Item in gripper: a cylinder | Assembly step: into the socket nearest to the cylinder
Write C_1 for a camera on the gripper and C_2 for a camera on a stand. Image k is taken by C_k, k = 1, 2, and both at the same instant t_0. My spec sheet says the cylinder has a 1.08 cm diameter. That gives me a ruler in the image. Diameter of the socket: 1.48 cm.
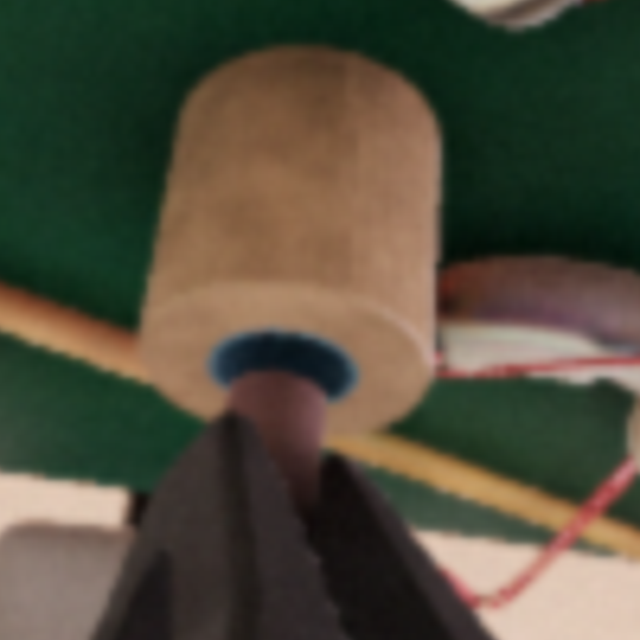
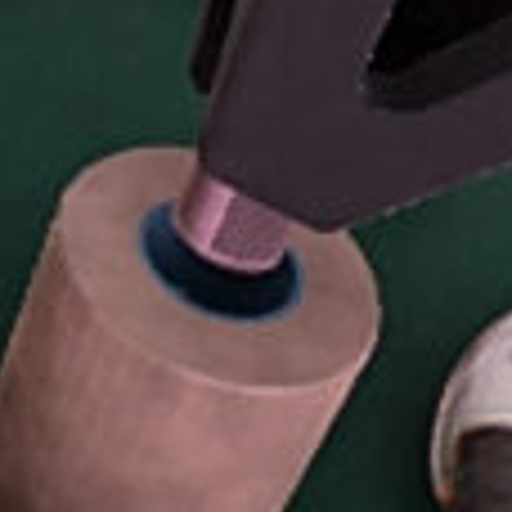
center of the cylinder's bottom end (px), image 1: [277, 395]
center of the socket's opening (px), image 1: [282, 371]
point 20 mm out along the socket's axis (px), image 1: [263, 545]
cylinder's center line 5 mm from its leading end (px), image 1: [271, 434]
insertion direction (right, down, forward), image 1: [0.12, -0.87, 0.48]
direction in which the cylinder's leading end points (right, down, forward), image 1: [0.15, -0.82, 0.55]
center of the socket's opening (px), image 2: [221, 258]
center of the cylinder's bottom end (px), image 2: [224, 236]
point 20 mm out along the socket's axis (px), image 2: [296, 92]
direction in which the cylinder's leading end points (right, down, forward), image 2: [-0.33, 0.80, 0.49]
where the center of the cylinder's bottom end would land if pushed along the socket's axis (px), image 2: [215, 257]
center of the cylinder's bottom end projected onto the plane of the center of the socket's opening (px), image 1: [280, 373]

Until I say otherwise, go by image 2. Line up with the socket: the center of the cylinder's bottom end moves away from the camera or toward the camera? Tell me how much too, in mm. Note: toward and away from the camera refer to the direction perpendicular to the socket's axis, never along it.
away, 0.3 mm

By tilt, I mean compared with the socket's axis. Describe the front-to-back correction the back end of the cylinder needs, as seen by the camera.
Leaning toward the camera

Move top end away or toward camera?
toward
